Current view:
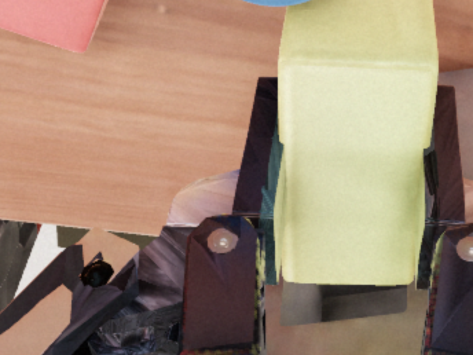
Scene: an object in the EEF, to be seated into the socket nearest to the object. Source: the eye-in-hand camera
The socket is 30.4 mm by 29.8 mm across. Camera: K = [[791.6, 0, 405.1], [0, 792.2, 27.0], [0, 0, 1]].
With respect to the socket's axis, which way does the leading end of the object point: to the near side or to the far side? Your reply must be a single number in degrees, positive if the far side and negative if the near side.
-1
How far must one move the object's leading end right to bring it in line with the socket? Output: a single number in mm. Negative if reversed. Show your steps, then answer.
Leading end at [350, 235], socket at [344, 262]
Gap along the axis ≈ 9.7 mm
Pushed straight in, it lands at [358, 259]
Its miss has a component of 13.8 px right
Scale that way ≈ 4.2 px/mm
Offset = 13.8 / 4.2 = 3.3 mm
=> -3.3
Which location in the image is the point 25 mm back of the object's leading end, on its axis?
[354, 155]
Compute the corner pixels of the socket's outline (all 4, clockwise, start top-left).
[290, 219], [404, 204], [407, 312], [278, 327]
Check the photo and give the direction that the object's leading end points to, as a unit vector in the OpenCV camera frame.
[-0.07, 0.83, 0.55]
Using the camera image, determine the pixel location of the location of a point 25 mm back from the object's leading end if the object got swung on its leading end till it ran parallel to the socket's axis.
[326, 164]
